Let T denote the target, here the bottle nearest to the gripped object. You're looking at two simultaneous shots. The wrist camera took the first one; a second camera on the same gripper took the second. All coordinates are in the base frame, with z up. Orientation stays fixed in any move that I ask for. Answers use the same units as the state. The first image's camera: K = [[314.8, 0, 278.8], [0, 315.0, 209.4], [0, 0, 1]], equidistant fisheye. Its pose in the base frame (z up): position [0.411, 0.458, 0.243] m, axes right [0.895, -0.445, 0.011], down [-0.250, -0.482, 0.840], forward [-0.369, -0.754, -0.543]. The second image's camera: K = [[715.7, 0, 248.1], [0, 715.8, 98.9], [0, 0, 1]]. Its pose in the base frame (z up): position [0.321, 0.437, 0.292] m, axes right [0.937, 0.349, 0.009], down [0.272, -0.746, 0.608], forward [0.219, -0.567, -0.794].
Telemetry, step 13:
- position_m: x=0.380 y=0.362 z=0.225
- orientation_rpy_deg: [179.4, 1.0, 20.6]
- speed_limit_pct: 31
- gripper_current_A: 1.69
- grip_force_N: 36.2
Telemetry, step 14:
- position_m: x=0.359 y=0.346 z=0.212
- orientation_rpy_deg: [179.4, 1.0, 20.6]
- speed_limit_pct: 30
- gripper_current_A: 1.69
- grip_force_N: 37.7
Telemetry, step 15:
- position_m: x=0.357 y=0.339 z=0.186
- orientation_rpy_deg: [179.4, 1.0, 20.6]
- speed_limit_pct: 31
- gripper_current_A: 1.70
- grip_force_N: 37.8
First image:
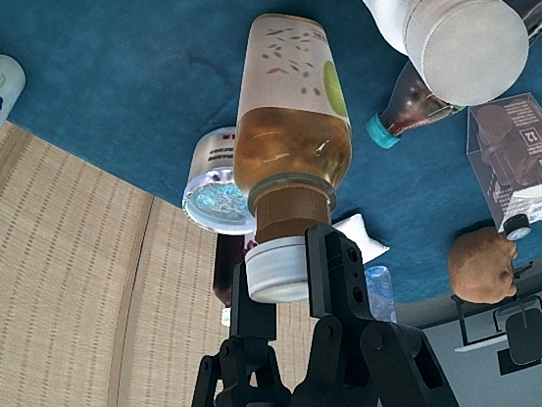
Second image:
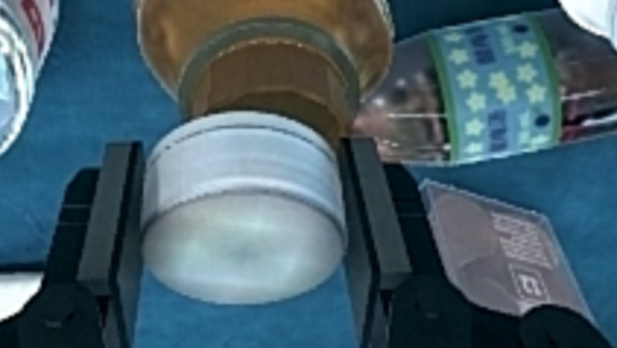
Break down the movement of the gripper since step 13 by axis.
x=-0.023 y=-0.023 z=-0.039
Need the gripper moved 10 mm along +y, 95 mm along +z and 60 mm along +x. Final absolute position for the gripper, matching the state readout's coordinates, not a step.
x=0.417 y=0.349 z=0.281
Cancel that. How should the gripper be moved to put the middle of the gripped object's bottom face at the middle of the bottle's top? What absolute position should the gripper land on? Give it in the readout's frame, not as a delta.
x=0.362 y=0.345 z=0.181
